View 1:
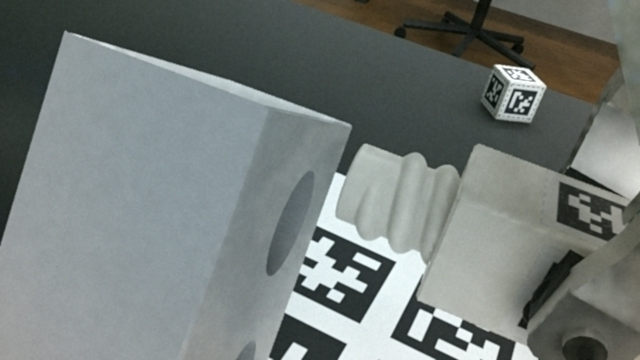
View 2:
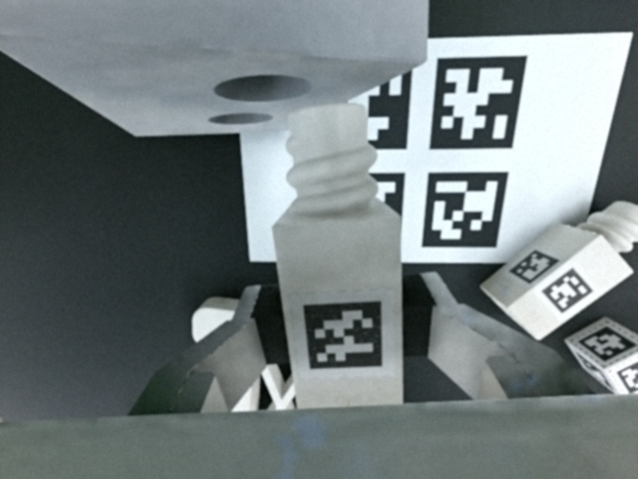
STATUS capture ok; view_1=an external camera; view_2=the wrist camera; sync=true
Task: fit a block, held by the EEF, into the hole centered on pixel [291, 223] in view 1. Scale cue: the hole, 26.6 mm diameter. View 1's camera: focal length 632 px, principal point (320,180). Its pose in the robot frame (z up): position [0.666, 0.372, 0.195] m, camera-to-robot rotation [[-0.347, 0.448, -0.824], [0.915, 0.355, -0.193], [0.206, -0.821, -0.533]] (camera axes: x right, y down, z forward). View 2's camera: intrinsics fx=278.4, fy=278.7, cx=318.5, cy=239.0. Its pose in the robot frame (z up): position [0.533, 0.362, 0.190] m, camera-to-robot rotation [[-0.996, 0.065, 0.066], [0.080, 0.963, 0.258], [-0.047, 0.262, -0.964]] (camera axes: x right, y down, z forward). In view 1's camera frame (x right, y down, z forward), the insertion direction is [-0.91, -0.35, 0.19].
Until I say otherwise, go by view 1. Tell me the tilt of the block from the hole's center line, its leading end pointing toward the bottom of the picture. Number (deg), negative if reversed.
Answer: -1
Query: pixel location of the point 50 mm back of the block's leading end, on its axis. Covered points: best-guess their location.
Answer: (546,258)
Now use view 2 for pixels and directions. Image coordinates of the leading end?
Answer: (326,110)
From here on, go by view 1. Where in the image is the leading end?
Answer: (349,180)
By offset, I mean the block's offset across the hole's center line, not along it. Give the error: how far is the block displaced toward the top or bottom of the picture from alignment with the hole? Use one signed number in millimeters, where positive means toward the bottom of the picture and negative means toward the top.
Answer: -14.8 mm
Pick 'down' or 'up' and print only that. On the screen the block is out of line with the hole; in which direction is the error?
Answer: up
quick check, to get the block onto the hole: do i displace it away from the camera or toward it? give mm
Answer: toward the camera, 10.0 mm
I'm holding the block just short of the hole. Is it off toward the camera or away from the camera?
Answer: It's off away from the camera.
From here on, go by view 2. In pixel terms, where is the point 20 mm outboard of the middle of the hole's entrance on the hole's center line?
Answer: (273,165)
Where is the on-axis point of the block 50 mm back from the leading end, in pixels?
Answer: (340,289)
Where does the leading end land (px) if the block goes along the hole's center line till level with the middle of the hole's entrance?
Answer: (324,77)
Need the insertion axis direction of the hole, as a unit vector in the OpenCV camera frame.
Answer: [-0.08, -0.96, -0.26]
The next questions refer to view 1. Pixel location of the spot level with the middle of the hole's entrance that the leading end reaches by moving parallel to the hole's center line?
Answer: (321,169)
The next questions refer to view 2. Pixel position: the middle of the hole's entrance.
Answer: (264,90)
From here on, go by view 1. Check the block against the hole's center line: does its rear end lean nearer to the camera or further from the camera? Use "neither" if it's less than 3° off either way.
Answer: neither
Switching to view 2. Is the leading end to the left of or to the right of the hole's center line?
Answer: right
